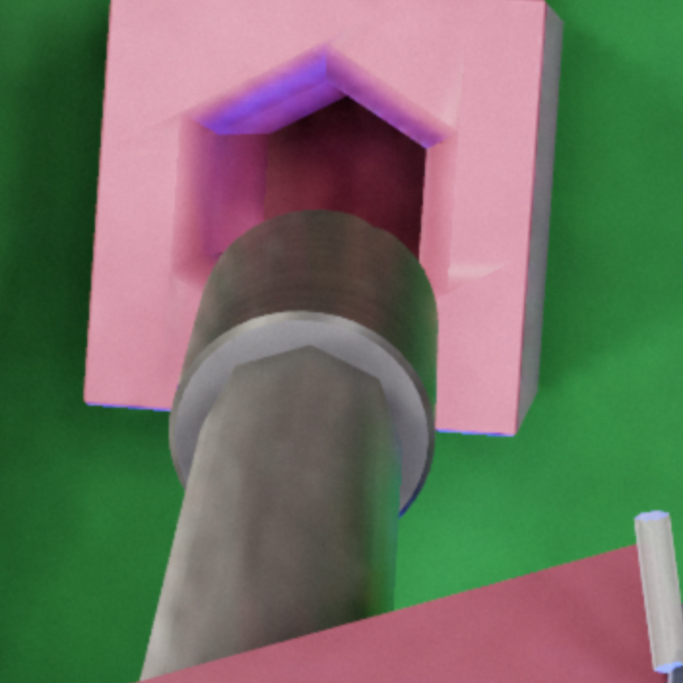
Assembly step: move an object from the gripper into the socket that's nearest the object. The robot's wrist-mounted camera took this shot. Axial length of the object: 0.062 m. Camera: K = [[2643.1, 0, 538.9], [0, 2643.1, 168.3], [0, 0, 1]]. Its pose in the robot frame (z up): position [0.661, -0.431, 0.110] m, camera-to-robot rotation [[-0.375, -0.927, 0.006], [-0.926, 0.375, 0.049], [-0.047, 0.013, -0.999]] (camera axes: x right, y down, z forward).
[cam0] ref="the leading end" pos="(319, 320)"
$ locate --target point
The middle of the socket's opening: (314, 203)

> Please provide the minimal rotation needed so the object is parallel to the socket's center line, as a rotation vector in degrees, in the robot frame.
[3, 17, 0]
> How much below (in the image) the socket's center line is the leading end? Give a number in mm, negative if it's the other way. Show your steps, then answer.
Leading end at (319, 320), socket at (314, 203)
Gap along the axis ≈ 30.3 mm
Pushed straight in, it lands at (386, 284)
Its miss has a component of 80.8 px toward the bottom of the picture
Scale that way ≈ 16.87 px/mm
Offset = 80.8 / 16.87 = 4.8 mm
Answer: 4.8
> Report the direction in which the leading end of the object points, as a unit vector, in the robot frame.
[0.30, -0.04, -0.95]
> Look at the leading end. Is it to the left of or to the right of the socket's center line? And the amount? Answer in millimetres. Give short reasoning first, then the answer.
Leading end at (319, 320), socket at (314, 203)
Gap along the axis ≈ 30.3 mm
Pushed straight in, it lands at (386, 284)
Its miss has a component of 71.9 px to the right
Scale that way ≈ 16.8 px/mm
Offset = 71.9 / 16.8 = 4.3 mm
Answer: 4.3 mm right
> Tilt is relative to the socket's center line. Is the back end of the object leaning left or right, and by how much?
Right, 4°
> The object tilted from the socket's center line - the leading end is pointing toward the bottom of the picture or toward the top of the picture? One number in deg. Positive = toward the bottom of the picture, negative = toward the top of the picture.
-17
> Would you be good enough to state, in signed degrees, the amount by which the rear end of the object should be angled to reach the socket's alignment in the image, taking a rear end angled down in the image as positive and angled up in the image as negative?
-17°
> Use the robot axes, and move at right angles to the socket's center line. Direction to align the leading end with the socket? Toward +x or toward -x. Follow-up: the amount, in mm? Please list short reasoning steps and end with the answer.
Move to the right ≈ -4.3 mm, along [-0.38, -0.93, 0.00]
Move toward the bottom of the picture ≈ -4.8 mm, along [-0.93, 0.38, 0.00]
x: -4.3 × -0.38 + -4.8 × -0.93 = 6.1 mm
Answer: 6.1 mm +x
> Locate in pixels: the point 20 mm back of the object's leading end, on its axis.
(293, 497)
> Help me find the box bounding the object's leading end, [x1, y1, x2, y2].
[200, 208, 438, 430]
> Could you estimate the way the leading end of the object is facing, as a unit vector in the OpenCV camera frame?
[-0.03, -0.30, 0.95]
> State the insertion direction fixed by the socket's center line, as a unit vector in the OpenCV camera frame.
[0.05, -0.01, 1.00]
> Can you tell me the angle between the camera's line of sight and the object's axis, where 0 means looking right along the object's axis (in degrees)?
21
